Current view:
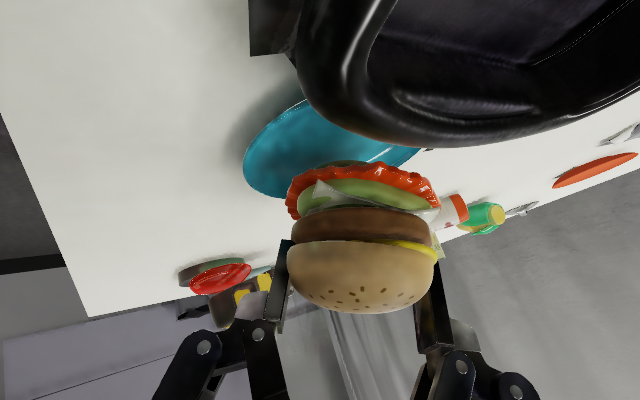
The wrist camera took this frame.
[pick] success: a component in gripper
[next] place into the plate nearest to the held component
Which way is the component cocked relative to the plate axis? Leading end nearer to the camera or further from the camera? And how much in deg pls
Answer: further, 10°
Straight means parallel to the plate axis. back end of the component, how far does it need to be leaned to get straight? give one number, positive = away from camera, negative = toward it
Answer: +10°
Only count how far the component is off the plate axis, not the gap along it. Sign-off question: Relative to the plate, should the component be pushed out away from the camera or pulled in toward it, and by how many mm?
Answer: In toward the camera, 13 mm
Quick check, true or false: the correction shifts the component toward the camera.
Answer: True
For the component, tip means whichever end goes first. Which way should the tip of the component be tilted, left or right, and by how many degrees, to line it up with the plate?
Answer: Left, 18 degrees
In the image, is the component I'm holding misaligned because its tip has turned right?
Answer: Yes
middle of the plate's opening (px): x=342, y=158
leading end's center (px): x=348, y=181
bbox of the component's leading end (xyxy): [307, 157, 391, 199]
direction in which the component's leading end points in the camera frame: [0.07, -0.90, 0.43]
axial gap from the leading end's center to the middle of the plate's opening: 8 mm
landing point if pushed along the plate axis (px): x=344, y=168
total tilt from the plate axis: 20°
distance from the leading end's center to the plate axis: 13 mm
